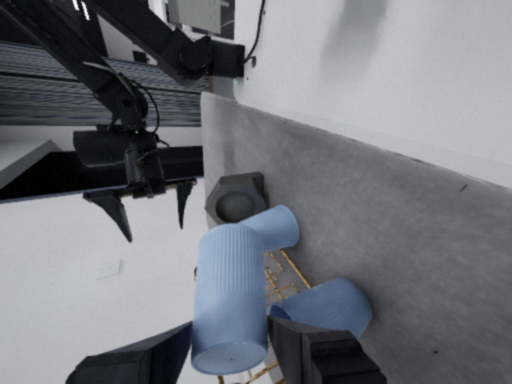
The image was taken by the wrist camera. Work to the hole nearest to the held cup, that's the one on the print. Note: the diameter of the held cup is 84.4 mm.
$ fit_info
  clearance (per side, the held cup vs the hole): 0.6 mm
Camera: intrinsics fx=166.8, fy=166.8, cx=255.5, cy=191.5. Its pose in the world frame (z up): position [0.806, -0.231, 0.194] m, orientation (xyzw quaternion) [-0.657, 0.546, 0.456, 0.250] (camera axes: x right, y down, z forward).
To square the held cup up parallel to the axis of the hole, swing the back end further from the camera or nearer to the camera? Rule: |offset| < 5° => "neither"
neither

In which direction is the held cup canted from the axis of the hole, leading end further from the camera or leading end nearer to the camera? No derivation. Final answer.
Further

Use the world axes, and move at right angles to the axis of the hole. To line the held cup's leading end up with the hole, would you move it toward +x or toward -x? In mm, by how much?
Hard to tell from this view: somewhere between 41 mm -x and 30 mm -x. A closer look or another angle would help.

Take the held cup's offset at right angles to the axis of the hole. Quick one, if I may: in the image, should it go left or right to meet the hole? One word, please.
right

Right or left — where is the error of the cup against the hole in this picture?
Left

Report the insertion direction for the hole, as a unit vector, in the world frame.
[0.20, 0.90, -0.38]

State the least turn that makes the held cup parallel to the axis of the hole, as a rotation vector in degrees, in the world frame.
[-1, -1, -3]

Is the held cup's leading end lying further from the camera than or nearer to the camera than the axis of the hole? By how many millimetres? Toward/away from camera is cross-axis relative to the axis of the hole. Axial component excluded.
Hard to tell from this view: somewhere between 45 mm nearer and 33 mm nearer. A closer look or another angle would help.
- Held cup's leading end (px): (231, 249)
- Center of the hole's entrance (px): (236, 208)
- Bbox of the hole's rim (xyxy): [215, 191, 256, 224]
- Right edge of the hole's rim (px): (256, 208)
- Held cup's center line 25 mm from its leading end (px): (231, 265)
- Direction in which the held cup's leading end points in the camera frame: [-0.12, -0.46, 0.88]
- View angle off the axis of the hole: 36°

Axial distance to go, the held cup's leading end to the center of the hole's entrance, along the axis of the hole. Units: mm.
Hard to tell from this far: probably 114 to 150 mm. A closer look would settle it.
